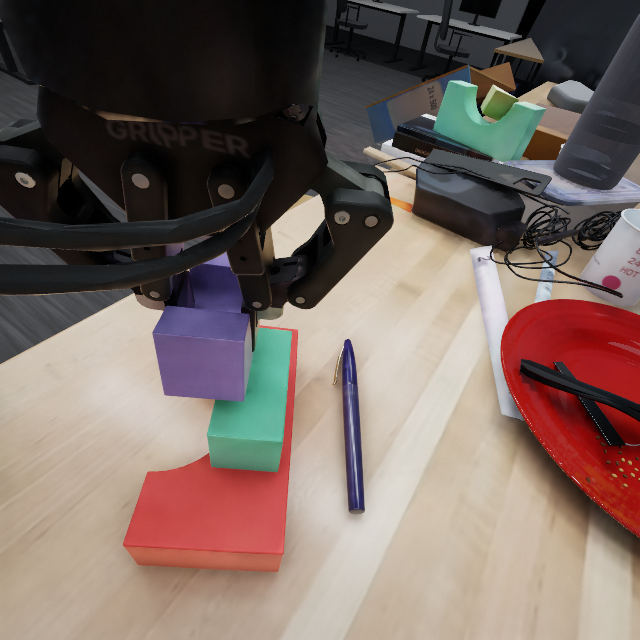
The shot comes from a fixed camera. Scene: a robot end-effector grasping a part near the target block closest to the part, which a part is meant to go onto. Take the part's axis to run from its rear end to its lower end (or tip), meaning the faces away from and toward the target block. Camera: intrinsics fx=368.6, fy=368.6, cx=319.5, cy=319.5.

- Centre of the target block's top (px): [255, 375]
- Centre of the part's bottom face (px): [220, 345]
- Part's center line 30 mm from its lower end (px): [218, 301]
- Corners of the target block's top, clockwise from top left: [232, 323], [292, 329], [284, 441], [205, 436]
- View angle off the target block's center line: 37 deg
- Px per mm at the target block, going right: 1.8
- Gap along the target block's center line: 9.2 mm
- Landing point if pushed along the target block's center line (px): [220, 356]
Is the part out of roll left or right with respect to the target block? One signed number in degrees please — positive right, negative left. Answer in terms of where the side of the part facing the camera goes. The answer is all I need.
0
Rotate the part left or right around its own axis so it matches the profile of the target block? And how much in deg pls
0 deg
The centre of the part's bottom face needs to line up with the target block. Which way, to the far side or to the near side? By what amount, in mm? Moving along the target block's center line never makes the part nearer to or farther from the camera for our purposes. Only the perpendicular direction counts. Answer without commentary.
Near side, 14.6 mm
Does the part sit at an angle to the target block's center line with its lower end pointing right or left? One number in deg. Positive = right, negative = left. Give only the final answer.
-1
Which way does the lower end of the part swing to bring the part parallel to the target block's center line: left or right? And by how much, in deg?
Right, 1 deg
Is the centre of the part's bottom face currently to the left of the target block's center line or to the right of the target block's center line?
Left
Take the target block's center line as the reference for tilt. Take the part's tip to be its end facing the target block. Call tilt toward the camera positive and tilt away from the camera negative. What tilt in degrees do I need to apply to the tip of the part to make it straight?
-6°
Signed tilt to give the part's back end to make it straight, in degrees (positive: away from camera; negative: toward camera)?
-6°
